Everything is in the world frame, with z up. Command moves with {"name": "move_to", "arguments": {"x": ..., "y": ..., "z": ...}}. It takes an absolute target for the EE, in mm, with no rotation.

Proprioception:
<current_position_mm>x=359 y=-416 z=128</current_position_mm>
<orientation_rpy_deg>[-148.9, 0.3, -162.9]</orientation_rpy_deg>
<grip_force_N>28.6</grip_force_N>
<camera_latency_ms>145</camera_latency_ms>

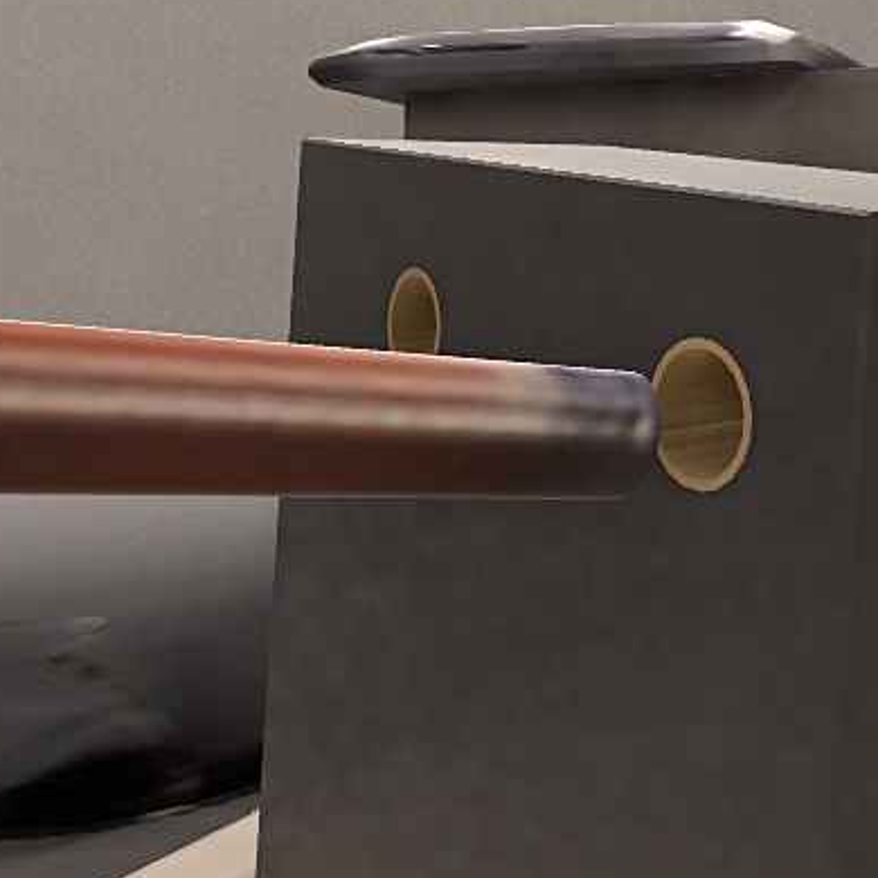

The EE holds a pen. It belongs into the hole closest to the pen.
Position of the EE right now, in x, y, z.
x=359 y=-416 z=128
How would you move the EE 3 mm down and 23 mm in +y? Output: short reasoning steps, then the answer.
Now at x=359 y=-416 z=128
Move by x=0 y=23 z=-3
x: 359 + 0 = 359
y: -416 + 23 = -393
z: 128 - 3 = 125
Final answer: {"name": "move_to", "arguments": {"x": 359, "y": -393, "z": 125}}
